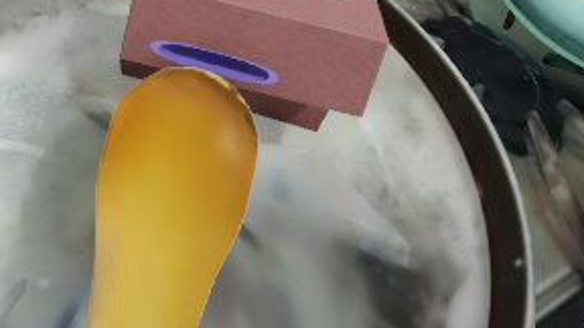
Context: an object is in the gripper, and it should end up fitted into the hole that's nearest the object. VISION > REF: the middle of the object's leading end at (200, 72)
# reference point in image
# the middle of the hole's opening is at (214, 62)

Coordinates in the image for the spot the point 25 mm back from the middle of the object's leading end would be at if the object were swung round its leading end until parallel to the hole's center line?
(190, 117)
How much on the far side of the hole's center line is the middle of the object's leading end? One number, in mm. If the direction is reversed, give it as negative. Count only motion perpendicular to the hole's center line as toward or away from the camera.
-2.0
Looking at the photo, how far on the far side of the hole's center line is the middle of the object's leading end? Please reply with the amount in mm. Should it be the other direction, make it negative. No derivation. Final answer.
-2.0
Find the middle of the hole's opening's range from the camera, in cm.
23.9 cm
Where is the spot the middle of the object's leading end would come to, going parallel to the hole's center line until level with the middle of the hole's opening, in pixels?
(204, 56)
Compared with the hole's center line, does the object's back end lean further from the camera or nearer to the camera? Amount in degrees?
3.8 degrees further
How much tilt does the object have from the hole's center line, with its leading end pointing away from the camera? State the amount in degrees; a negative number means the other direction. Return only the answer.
-3.8
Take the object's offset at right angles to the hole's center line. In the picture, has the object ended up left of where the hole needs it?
Yes
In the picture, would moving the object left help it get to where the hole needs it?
No
